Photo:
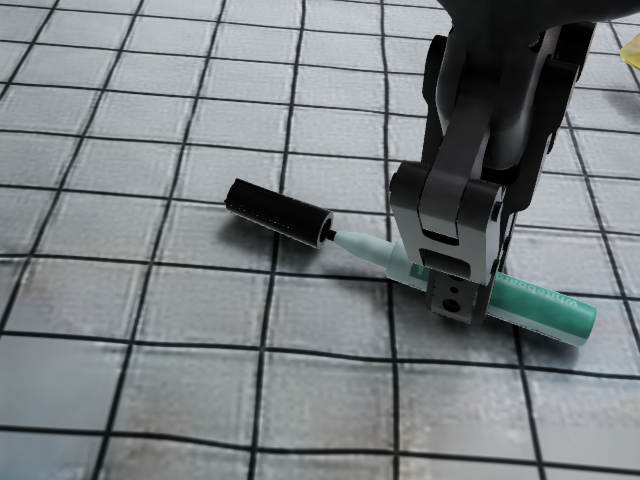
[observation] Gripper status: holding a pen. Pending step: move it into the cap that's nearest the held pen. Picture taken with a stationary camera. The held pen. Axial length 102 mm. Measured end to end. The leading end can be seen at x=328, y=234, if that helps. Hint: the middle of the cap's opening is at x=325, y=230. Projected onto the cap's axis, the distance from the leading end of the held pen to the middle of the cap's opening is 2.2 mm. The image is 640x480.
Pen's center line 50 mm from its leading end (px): x=450, y=277
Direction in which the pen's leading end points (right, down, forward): [-0.91, -0.33, 0.27]
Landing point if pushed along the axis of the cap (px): x=323, y=232
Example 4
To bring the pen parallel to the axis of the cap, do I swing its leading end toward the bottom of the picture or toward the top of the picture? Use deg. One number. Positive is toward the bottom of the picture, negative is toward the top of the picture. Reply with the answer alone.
-1
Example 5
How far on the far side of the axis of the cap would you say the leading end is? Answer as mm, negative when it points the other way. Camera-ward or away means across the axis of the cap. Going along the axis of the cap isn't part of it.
-1.4
